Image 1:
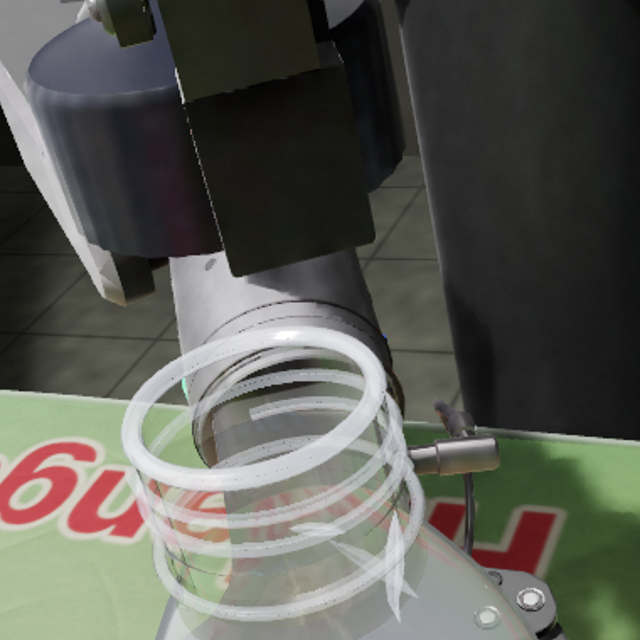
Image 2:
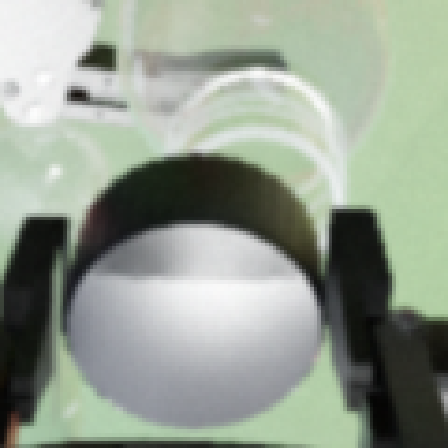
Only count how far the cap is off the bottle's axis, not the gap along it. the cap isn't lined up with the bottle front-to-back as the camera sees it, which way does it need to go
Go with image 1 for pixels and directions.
forward, toward the camera
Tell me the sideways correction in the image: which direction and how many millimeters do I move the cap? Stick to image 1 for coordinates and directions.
Left, 5.8 mm
